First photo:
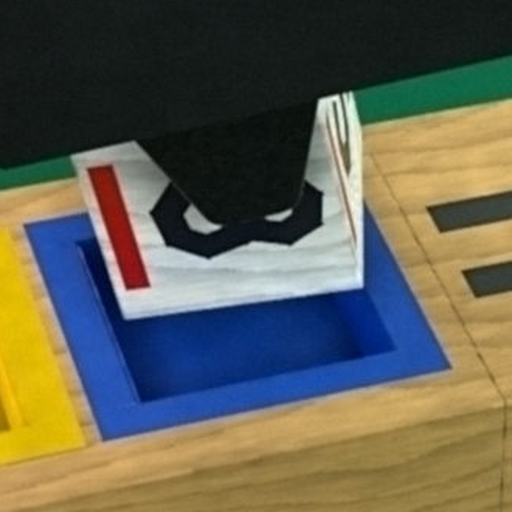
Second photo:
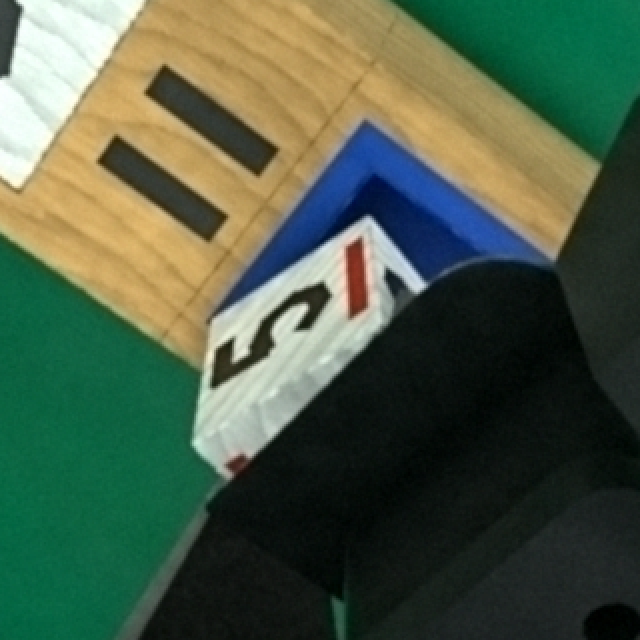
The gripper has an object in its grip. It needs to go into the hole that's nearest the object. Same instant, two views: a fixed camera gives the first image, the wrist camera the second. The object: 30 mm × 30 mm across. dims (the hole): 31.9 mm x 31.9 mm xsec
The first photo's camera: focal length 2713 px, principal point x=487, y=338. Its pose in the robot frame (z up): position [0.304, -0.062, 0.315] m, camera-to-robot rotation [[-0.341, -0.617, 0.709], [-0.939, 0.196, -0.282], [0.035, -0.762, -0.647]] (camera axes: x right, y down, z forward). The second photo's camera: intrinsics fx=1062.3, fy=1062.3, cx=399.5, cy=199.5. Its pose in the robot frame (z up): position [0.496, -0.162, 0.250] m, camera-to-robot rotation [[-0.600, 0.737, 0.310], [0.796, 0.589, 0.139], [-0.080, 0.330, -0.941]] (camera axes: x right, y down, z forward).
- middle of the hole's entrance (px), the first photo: x=231, y=294
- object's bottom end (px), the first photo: x=246, y=225
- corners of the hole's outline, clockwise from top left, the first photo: x=76, y=242, x=316, y=197, x=393, y=348, x=139, y=401
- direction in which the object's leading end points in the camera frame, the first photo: [0.14, 0.71, 0.69]
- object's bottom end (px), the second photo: x=347, y=334
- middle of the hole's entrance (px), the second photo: x=393, y=305
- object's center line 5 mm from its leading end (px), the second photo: x=348, y=352
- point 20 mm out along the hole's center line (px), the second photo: x=381, y=365
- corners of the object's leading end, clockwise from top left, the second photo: x=210, y=319, x=369, y=213, x=479, y=348, x=328, y=443
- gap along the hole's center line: 5.7 mm
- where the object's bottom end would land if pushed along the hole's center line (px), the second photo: x=351, y=318
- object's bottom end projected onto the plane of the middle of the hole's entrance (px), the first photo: x=247, y=260
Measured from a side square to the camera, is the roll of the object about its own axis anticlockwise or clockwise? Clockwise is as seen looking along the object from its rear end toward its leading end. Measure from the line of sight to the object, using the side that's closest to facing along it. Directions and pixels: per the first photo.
clockwise
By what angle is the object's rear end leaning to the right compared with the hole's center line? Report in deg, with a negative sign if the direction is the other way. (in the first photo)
-11
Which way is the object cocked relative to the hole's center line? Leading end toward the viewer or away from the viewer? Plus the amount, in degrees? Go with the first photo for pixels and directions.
away, 3°
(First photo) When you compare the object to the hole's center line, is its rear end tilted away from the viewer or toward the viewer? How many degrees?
toward, 3°
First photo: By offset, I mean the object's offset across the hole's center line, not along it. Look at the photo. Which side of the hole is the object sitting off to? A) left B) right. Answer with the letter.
B
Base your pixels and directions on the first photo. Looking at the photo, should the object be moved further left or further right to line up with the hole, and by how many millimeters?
Further left, 2.1 mm
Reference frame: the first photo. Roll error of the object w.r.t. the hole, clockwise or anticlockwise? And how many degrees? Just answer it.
clockwise, 18°
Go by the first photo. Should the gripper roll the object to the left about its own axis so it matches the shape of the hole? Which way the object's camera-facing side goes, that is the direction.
no
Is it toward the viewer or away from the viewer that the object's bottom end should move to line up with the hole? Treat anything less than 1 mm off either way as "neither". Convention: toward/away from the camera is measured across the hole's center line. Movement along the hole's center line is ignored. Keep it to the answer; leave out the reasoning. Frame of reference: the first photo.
toward
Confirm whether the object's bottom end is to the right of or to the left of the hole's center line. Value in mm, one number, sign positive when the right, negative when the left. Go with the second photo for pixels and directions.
-5.9
